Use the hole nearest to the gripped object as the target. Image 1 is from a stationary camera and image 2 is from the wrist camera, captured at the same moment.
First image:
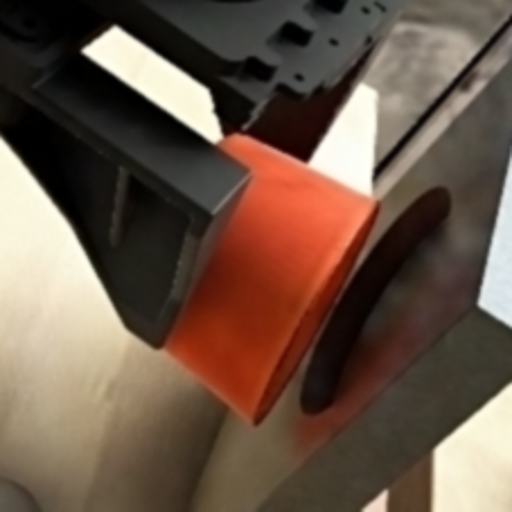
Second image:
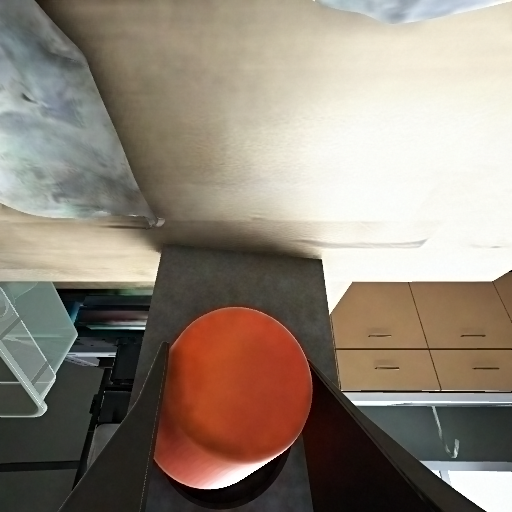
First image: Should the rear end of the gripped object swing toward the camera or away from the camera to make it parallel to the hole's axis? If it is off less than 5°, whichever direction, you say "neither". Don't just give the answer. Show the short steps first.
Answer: If it were straight, the gripped object would be seen about 78° from end-on
It's seen about 94° from end-on
Its rear end leans 94 - 78 = 16° away from the camera, so its leading end points toward the camera
Answer: toward
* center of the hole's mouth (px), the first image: (374, 297)
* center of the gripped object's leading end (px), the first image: (320, 312)
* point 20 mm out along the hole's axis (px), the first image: (317, 261)
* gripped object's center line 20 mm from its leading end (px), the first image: (260, 279)
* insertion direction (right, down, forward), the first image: [0.82, 0.55, 0.16]
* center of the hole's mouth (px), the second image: (227, 418)
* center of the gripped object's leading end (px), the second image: (214, 399)
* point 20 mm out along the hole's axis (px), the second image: (231, 418)
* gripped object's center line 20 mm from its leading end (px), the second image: (224, 387)
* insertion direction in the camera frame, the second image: [-0.18, 0.50, 0.85]
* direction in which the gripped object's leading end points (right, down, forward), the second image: [-0.33, 0.66, 0.67]
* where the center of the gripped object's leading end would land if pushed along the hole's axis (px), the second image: (213, 401)
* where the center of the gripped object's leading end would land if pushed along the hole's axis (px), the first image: (352, 333)
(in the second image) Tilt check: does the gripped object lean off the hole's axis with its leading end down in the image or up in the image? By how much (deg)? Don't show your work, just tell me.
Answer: 13° down
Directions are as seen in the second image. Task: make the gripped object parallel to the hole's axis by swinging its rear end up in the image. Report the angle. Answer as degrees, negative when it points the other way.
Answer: -13
